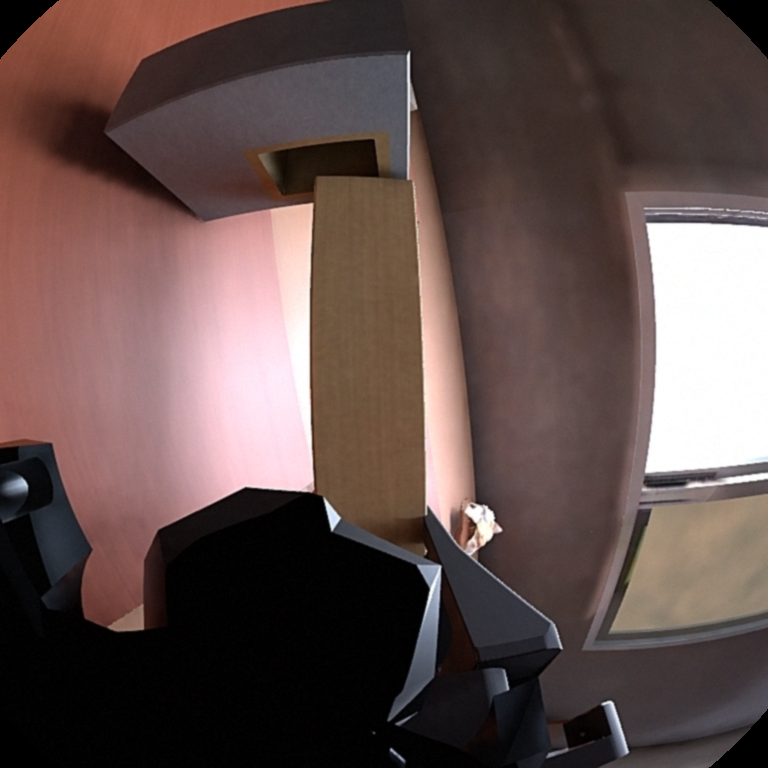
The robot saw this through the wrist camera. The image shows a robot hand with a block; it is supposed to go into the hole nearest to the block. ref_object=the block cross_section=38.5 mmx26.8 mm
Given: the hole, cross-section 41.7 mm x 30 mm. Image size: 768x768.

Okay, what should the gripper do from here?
Turn the block 12° anticlockwise, as seen from its rear end. Move the block 15.9 mm to the left and 16.1 mm nearer to the camera. Then guide it straight in.

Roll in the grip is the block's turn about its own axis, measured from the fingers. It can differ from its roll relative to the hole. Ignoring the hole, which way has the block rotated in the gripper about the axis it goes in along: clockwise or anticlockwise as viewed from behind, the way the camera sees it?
clockwise

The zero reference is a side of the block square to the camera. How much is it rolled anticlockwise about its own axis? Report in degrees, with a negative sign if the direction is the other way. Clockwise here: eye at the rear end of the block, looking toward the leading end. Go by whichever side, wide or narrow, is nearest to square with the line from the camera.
-6
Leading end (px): (361, 194)
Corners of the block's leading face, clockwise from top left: (315, 175), (414, 179), (400, 211), (316, 209)
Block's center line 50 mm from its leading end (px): (362, 305)
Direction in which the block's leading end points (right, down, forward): [-0.03, -1.00, 0.03]
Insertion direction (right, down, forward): [-0.03, -1.00, 0.04]
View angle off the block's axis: 57°
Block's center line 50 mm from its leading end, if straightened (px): (362, 305)
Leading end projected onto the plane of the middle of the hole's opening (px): (361, 191)
